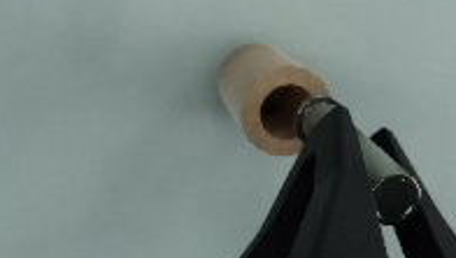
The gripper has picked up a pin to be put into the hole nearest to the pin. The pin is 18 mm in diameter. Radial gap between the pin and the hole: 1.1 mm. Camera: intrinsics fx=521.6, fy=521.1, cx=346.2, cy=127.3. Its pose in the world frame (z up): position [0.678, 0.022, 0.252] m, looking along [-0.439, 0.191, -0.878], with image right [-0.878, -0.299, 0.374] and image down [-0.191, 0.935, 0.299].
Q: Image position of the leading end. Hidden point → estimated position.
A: [319, 120]

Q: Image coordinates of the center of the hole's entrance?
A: [288, 112]

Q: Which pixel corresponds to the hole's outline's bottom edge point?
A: [289, 139]

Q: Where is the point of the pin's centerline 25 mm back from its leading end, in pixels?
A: [342, 145]

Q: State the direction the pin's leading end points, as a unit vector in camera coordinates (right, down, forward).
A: [-0.32, -0.30, 0.90]

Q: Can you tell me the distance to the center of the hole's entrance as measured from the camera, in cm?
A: 18.2 cm

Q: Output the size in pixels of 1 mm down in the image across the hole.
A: 2.8

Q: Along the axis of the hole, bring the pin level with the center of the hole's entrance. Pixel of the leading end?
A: [307, 109]

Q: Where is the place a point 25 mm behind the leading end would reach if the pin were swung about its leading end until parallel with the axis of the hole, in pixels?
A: [347, 145]

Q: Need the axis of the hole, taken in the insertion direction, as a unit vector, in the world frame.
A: [0.00, 0.00, -1.00]

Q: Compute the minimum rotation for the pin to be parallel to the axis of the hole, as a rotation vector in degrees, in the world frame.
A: [1, -4, 0]

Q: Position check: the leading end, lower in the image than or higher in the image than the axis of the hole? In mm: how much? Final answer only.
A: higher, 0.3 mm

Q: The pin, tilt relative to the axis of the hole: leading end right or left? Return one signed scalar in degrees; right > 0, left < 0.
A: 4

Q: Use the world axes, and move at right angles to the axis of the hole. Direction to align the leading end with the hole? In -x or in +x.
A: +x

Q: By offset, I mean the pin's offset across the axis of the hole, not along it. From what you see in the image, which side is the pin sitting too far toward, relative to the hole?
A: The right

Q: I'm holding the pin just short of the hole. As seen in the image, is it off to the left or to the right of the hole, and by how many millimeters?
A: To the right, 6.8 mm

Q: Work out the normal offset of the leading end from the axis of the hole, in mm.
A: 6.8 mm
